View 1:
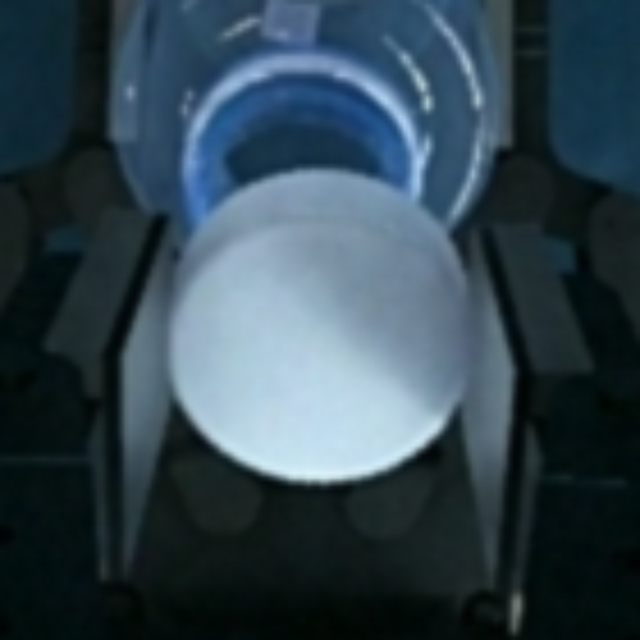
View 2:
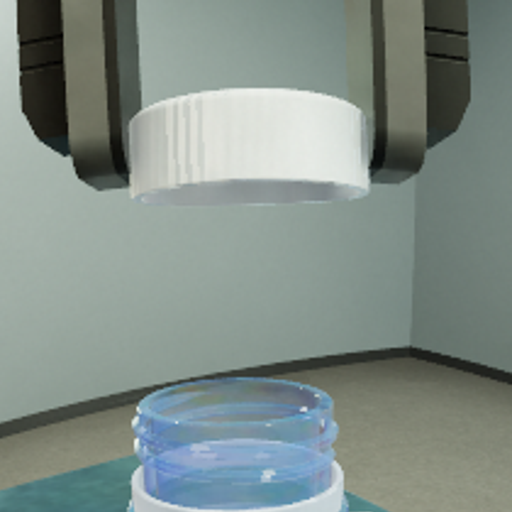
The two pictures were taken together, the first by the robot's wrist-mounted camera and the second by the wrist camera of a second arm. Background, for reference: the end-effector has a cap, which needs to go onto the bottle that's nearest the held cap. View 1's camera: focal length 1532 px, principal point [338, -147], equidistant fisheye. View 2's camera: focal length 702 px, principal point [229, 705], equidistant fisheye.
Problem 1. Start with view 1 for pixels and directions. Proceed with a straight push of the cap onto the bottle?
No. Swing the cap's tail end 4° away from the viewer, pivoting on its leading end. Shift the cap 2.9 mm to the left and 3.1 mm away from the viewer. Then slide it straight on.
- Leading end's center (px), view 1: [320, 305]
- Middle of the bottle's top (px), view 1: [299, 212]
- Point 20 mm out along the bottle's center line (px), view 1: [294, 288]
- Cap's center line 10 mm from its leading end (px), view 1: [318, 347]
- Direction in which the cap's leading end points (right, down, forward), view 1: [0.01, -0.14, 0.99]
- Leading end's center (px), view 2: [250, 194]
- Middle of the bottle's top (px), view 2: [234, 398]
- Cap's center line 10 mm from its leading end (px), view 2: [247, 126]
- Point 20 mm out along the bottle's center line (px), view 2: [229, 259]
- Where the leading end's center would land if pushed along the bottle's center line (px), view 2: [255, 392]
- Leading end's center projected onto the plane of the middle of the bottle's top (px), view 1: [324, 191]
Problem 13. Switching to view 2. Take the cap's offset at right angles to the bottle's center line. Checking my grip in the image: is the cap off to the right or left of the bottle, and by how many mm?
Right, 3.0 mm
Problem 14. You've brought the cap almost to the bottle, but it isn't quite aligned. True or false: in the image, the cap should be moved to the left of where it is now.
True
